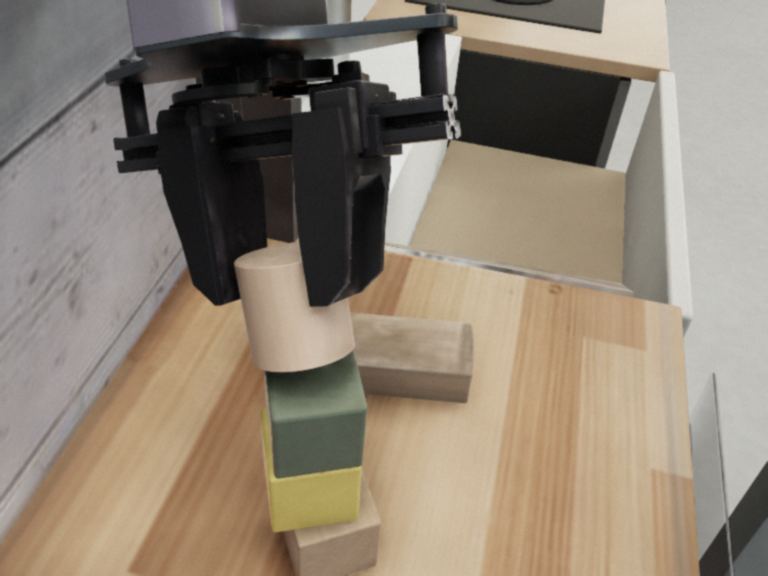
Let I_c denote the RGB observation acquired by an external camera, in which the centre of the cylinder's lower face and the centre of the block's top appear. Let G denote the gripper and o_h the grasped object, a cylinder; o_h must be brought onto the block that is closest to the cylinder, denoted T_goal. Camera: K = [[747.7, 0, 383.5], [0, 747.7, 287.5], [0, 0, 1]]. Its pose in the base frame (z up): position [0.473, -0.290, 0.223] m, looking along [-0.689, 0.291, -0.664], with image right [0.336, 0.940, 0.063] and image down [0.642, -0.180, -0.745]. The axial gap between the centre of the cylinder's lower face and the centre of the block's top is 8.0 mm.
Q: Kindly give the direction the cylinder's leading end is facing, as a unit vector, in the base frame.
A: [0.48, 0.04, -0.88]
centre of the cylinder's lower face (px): [304, 352]
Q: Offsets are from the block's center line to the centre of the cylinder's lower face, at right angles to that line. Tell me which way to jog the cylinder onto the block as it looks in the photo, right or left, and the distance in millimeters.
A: Right, 3 millimeters
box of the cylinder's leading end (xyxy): [252, 334, 354, 372]
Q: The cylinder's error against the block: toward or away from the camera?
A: Away
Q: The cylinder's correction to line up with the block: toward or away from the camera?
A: Toward
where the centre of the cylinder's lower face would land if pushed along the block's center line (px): [304, 371]
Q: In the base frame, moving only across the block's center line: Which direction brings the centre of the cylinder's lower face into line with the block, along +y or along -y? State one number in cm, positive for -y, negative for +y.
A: -0.2
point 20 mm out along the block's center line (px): [313, 325]
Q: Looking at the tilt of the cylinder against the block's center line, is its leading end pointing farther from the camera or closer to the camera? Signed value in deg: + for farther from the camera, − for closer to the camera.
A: -27
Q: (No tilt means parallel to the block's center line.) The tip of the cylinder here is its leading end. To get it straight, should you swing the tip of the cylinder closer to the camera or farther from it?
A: farther
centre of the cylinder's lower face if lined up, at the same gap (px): [313, 356]
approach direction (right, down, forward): [-0.06, 0.75, 0.66]
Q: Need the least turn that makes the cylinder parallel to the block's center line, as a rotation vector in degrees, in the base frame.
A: [-2, 29, 0]
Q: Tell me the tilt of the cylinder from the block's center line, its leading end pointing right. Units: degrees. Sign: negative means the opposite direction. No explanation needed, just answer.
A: 9
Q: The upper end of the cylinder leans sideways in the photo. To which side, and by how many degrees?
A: Left, 9°
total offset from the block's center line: 0.3 cm
